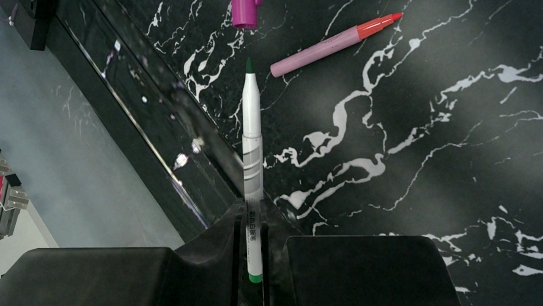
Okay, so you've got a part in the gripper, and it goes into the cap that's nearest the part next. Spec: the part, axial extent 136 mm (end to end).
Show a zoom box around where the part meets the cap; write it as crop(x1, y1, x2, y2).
crop(190, 0, 320, 130)
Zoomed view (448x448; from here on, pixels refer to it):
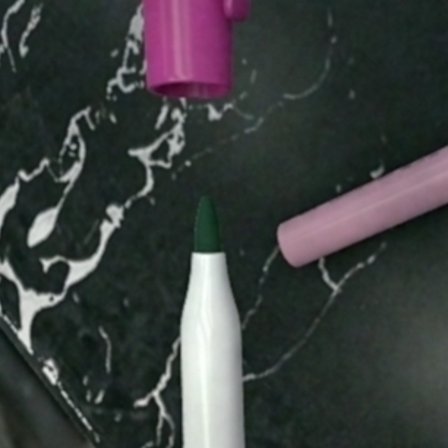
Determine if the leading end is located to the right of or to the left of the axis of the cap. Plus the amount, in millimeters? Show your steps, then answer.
Leading end at [206, 195], cap at [190, 90]
Gap along the axis ≈ 12.9 mm
Pushed straight in, it lands at [203, 83]
Its miss has a component of 13.5 px to the right
Scale that way ≈ 8.06 px/mm
Offset = 13.5 / 8.06 = 1.7 mm
=> 1.7 mm right
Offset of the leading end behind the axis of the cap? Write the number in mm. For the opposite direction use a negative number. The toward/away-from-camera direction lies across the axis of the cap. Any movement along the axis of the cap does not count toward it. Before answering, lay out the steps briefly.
Leading end at [206, 195], cap at [190, 90]
Gap along the axis ≈ 12.9 mm
Pushed straight in, it lands at [203, 83]
Its miss has a component of 6.6 px toward the viewer
Scale that way ≈ 1.63 px/mm
Offset = 6.6 / 1.63 = 4.0 mm
=> -4.0
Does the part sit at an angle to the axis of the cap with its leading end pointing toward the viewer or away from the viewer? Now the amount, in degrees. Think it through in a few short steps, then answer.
If it were straight, the part would be seen about 85° from end-on
It's seen about 94° from end-on
Its tail end leans 94 - 85 = 9° away from the viewer, so its leading end points toward the viewer
=> 9° toward
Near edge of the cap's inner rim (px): [189, 82]
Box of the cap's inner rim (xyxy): [153, 82, 226, 97]
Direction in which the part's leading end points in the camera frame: [0.00, -0.91, -0.42]
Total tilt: 9°
